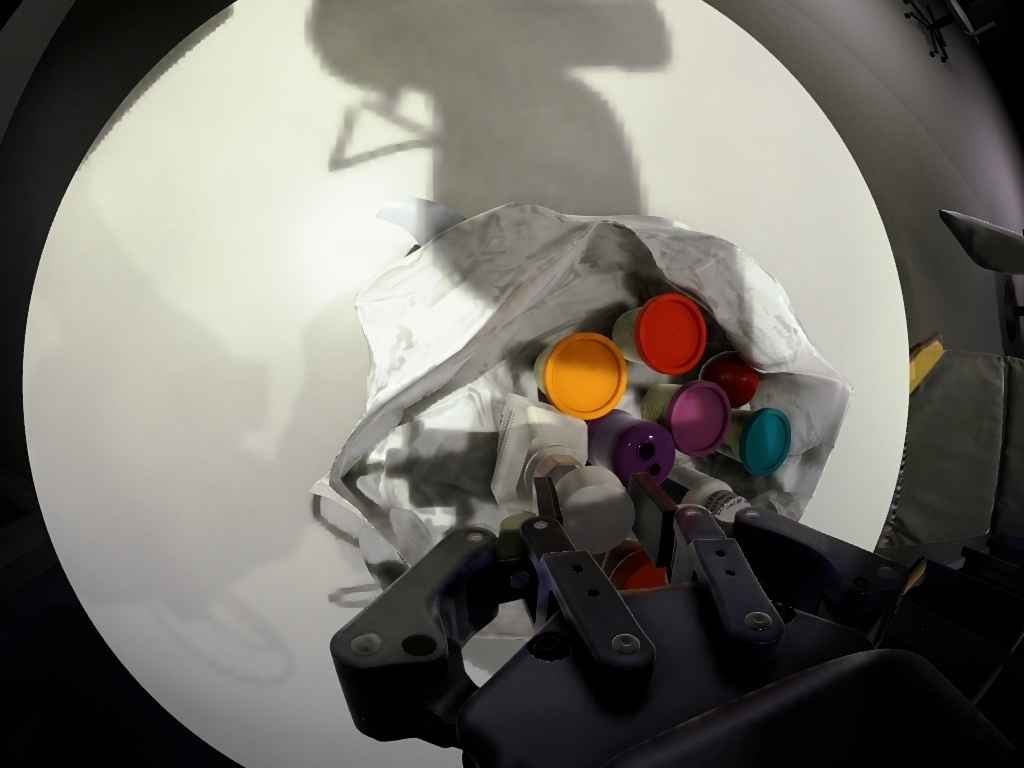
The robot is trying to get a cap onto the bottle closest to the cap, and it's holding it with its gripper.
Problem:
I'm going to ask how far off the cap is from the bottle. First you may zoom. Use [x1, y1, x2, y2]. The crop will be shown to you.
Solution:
[490, 400, 650, 560]
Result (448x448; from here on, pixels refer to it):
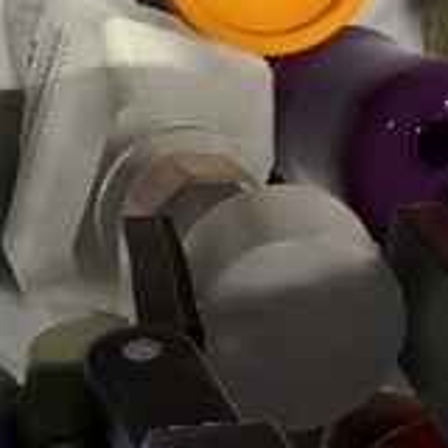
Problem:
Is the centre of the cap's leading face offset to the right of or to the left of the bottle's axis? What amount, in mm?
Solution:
2.3 mm right
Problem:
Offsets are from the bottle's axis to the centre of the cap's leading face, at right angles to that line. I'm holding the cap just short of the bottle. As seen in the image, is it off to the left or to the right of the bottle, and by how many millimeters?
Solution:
To the right, 2.3 mm
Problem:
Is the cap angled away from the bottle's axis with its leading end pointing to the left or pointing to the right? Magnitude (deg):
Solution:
10 deg right
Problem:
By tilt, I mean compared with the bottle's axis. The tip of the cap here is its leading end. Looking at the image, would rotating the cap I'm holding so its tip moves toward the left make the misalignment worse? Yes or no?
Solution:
No
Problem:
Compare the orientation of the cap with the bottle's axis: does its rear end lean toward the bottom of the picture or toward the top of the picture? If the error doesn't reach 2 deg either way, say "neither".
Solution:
Down
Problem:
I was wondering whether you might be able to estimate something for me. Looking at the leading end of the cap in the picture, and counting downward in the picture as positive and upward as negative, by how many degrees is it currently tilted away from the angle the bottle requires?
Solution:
-5°
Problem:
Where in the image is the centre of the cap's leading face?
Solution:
[273, 282]
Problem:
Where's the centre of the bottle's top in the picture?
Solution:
[216, 245]
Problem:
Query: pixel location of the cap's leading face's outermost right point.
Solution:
[375, 278]
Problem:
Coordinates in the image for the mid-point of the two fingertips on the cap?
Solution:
[275, 272]
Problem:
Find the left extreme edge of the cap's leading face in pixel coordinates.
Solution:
[169, 284]
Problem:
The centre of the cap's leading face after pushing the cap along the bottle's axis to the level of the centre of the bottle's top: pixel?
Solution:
[230, 241]
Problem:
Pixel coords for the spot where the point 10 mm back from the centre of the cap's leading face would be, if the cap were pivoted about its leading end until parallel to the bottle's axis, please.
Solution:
[299, 306]
